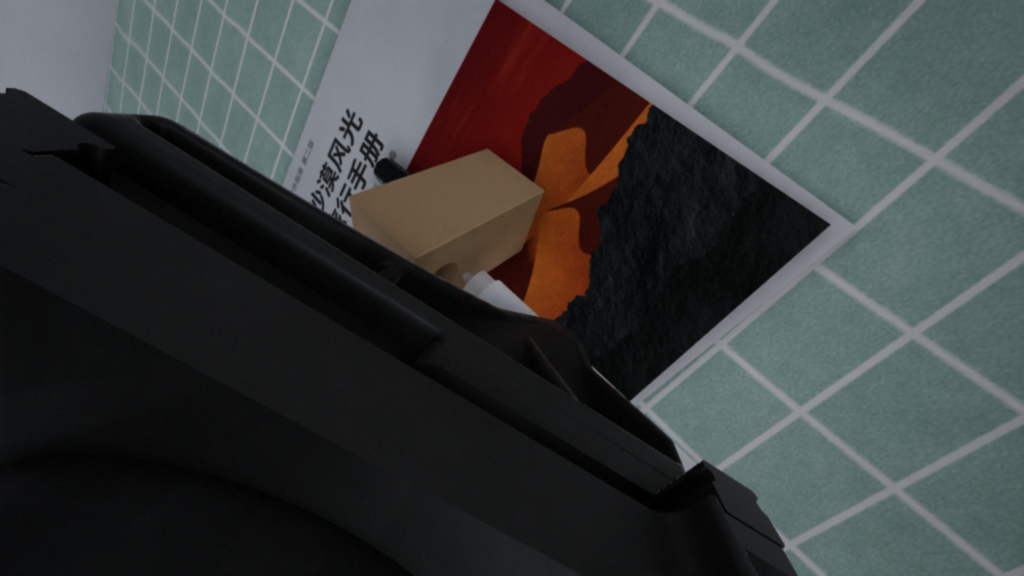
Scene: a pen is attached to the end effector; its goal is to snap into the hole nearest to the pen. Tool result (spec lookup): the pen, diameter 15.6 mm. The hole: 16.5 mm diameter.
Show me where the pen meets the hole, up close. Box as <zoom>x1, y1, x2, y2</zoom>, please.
<zoom>410, 210, 530, 330</zoom>
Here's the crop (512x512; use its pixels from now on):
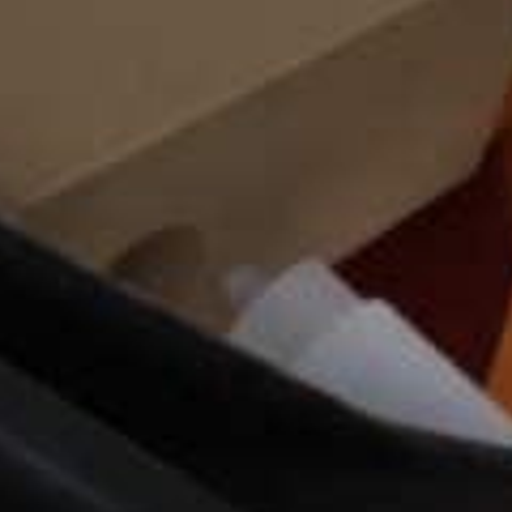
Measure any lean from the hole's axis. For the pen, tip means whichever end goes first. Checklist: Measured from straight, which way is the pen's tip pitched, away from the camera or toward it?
The tip is pitched 4° toward the camera.
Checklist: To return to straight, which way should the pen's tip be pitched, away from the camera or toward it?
The tip should be pitched 4° away from the camera.
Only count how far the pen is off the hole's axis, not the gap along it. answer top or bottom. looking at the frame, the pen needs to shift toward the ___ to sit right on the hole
bottom
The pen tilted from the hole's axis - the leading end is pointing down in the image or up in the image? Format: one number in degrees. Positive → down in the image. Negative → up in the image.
-1
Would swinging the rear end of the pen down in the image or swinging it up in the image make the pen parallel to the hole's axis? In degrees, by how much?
up, 1°
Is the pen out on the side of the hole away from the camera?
Yes
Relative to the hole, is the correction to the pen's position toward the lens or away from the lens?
Toward the lens
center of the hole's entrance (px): (137, 294)
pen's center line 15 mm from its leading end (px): (339, 374)
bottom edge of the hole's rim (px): (76, 359)
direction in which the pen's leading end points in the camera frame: [-0.72, -0.66, 0.22]
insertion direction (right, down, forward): [-0.72, -0.63, 0.28]
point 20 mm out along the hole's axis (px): (287, 434)
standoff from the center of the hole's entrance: 3.2 mm
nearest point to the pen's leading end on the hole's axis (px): (160, 316)
